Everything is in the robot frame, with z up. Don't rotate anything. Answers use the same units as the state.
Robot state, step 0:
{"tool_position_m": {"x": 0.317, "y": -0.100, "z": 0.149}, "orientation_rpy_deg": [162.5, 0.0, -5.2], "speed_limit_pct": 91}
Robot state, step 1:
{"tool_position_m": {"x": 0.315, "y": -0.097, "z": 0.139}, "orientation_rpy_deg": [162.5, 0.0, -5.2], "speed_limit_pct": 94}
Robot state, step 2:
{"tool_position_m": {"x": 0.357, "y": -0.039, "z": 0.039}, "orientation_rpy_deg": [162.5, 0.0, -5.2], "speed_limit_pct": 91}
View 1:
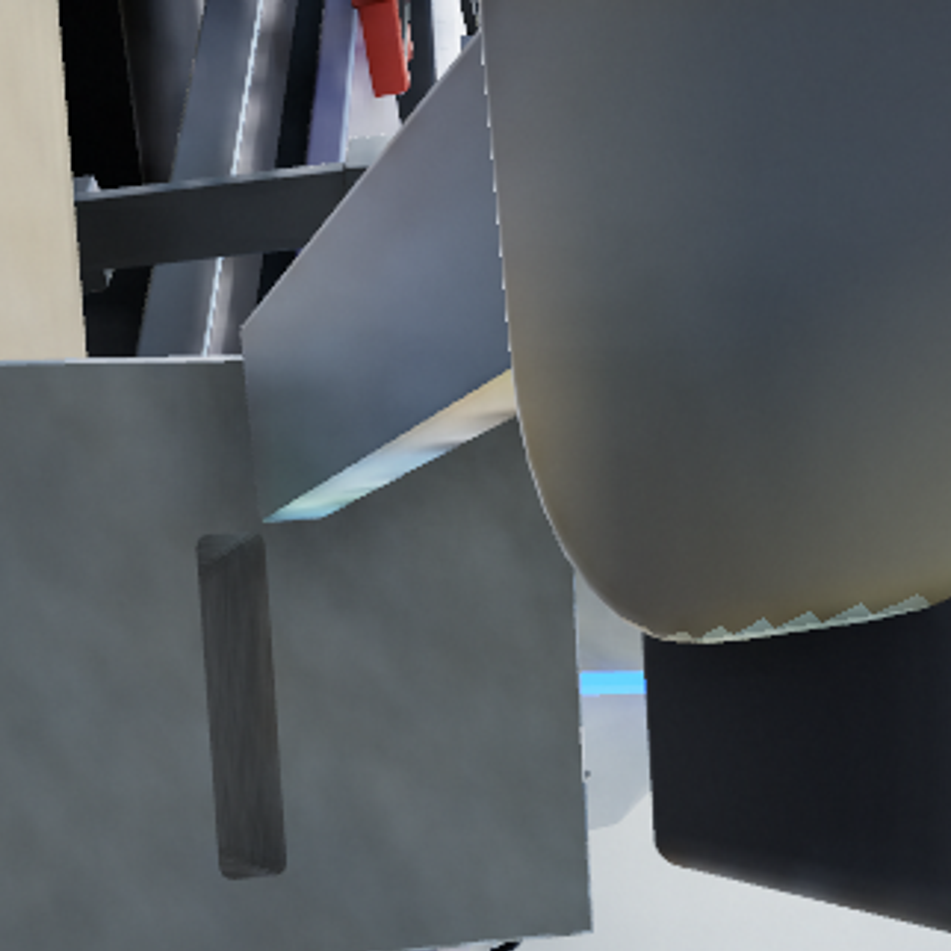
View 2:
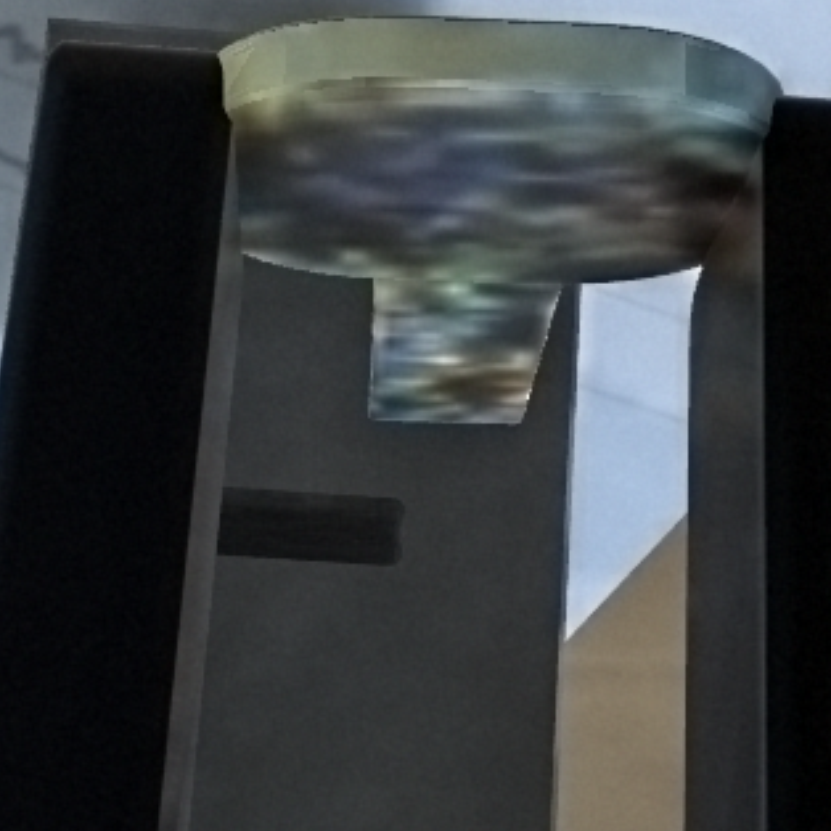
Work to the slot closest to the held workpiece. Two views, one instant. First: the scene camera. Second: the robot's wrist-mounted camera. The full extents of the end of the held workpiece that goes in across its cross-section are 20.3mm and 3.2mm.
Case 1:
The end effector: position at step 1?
{"x": 0.315, "y": -0.097, "z": 0.139}
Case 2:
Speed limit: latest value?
91%
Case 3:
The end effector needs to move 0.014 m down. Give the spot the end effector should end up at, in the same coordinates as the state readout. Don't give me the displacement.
{"x": 0.357, "y": -0.039, "z": 0.025}
